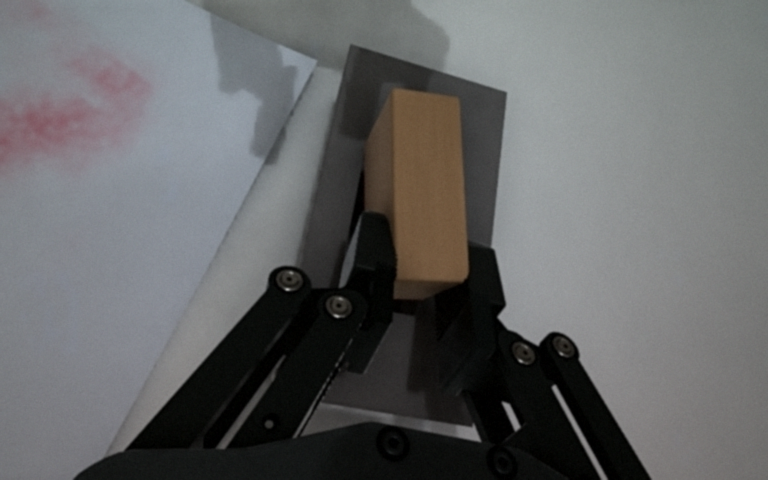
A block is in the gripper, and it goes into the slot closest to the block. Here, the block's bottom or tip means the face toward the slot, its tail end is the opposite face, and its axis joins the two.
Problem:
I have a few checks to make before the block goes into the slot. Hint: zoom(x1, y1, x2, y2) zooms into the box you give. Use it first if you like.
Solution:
zoom(220, 70, 540, 390)
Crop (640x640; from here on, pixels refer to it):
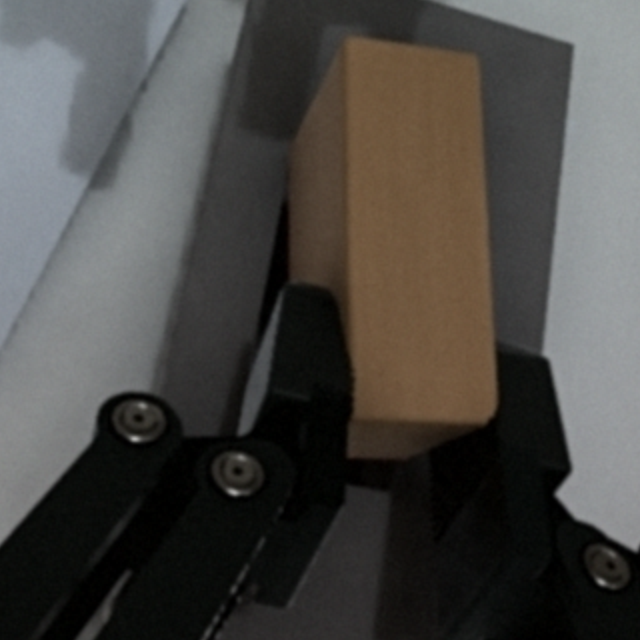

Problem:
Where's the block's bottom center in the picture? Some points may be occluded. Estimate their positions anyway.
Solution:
(347, 298)

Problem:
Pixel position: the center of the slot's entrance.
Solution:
(341, 302)

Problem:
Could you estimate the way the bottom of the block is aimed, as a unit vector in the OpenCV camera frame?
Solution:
[-0.25, 0.25, 0.94]

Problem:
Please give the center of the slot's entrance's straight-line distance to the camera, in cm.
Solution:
13.1 cm

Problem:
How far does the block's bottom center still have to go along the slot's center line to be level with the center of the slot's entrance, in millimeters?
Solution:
1.2 mm

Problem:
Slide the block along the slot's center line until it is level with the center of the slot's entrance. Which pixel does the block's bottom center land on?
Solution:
(344, 301)

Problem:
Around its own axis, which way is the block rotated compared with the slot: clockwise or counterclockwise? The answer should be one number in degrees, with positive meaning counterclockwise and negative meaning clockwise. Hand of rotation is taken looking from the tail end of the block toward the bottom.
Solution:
10

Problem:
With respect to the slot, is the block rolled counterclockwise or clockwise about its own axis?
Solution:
counterclockwise

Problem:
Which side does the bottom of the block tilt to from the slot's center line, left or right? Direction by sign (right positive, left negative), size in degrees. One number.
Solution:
-1

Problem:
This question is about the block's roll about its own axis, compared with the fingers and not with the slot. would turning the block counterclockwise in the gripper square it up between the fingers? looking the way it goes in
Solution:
no

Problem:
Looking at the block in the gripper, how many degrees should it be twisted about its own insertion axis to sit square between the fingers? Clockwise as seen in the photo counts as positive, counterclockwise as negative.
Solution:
12°

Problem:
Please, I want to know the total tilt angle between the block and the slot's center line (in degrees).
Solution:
1
